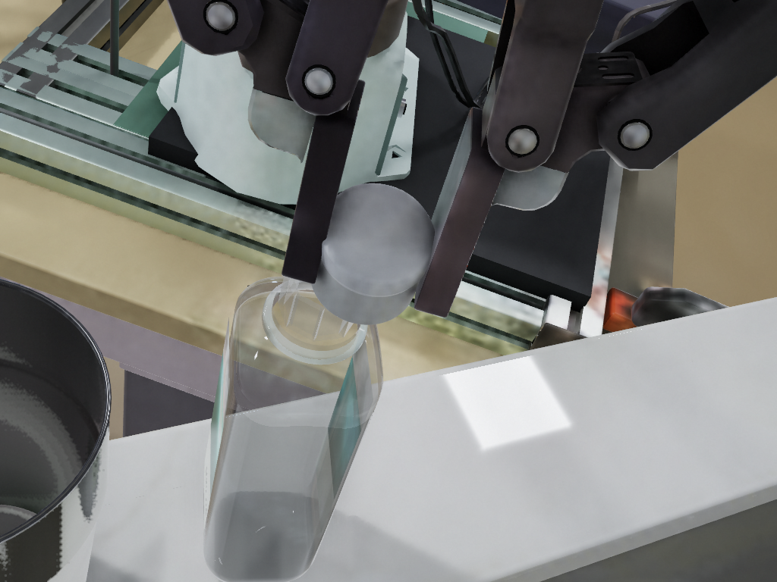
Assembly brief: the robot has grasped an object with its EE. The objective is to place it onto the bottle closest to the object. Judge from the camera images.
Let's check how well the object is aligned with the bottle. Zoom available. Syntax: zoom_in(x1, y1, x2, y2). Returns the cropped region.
zoom_in(270, 160, 500, 390)
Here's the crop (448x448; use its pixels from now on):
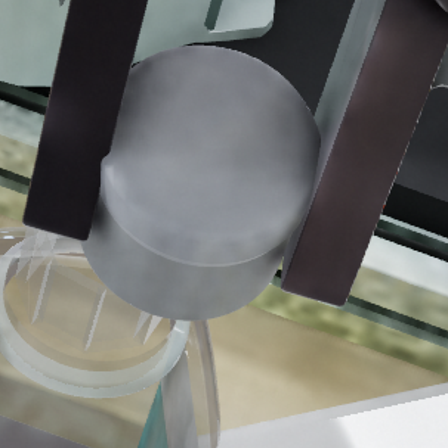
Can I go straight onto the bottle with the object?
Not yet. Swing the object's tail end 15° to the far side, pivoting on its lower end. Shift the object 7.4 mm left. Then slide it straight on.
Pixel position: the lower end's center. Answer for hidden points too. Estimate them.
(181, 227)
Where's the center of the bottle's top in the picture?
(109, 233)
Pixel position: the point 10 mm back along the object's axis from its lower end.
(197, 183)
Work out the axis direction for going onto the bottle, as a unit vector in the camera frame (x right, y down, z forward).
[-0.23, 0.65, 0.72]
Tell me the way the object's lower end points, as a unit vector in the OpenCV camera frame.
[-0.19, 0.45, 0.87]
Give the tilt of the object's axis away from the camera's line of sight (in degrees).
29
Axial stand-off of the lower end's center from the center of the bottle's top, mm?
4.9 mm
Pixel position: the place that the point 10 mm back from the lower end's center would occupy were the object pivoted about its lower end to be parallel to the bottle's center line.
(201, 164)
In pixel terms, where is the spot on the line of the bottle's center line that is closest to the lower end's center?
(117, 204)
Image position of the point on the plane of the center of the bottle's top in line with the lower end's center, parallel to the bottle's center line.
(172, 255)
